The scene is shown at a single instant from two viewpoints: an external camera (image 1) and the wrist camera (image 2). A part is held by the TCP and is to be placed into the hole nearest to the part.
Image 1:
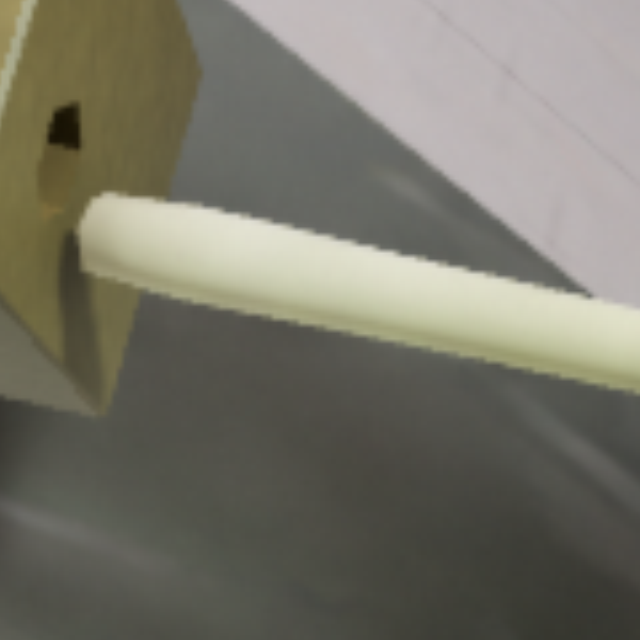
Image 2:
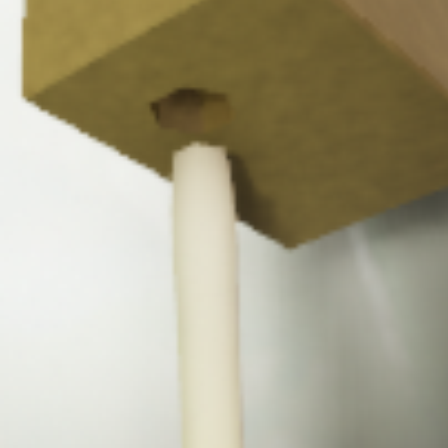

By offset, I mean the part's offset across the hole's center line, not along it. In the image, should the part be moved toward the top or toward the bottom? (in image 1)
Top

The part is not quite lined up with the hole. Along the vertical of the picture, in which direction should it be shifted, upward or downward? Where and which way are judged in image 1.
Upward

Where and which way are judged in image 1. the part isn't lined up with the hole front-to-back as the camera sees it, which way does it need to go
forward, toward the camera
